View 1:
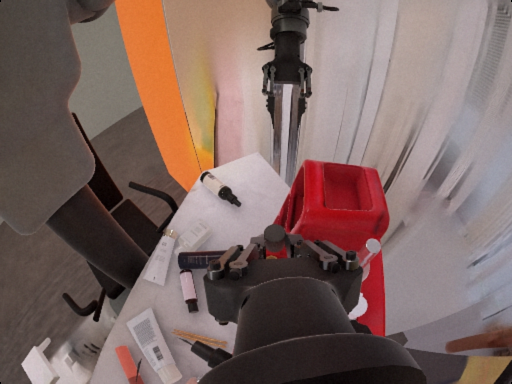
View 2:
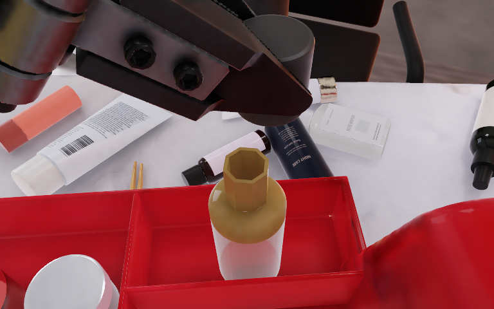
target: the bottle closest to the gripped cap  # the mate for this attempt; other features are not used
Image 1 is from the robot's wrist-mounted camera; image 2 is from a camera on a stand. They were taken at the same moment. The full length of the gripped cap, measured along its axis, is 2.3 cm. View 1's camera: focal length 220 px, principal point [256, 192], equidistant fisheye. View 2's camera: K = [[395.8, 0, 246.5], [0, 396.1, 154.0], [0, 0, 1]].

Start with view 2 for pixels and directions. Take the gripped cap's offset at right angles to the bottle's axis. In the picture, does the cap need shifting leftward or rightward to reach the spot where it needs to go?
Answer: It needs shifting leftward.

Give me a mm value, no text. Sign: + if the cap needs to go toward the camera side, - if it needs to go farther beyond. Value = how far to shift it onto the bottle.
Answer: -1.2

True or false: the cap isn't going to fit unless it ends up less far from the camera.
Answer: False

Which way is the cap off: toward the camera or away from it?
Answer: Toward the camera, 1.2 mm.
